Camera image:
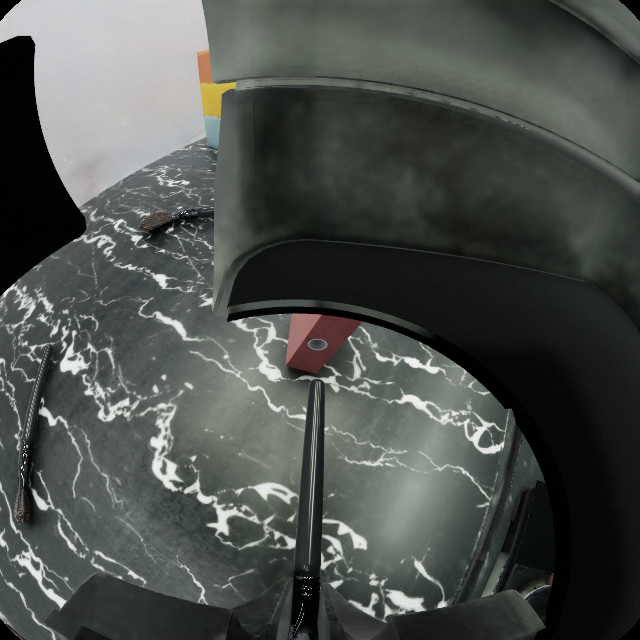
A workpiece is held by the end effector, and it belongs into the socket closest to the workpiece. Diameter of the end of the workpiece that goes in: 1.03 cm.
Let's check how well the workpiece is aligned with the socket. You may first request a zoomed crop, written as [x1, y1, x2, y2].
[240, 280, 410, 450]
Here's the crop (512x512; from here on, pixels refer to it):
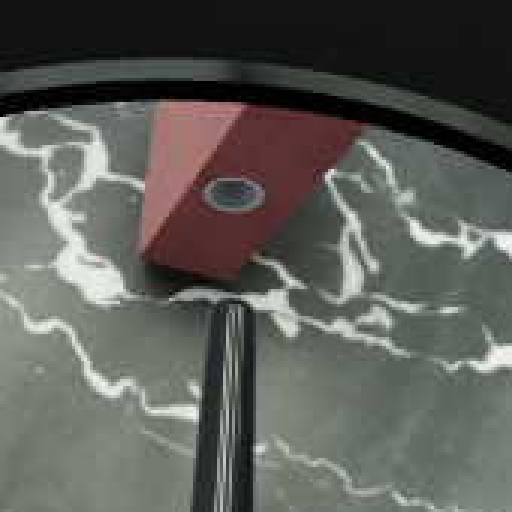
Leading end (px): [232, 300]
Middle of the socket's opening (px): [233, 194]
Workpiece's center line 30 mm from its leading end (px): [225, 450]
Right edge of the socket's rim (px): [259, 195]
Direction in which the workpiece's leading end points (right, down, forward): [0.04, -0.77, 0.63]
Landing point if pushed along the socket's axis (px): [237, 181]
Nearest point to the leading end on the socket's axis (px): [228, 312]
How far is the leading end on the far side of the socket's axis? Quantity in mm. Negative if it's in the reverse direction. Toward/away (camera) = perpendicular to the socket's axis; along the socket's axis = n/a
-5.0
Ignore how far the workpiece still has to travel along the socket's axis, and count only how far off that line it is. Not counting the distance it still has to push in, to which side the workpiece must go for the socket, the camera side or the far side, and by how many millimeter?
To the far side, 5.0 mm.
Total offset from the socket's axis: 5.0 mm
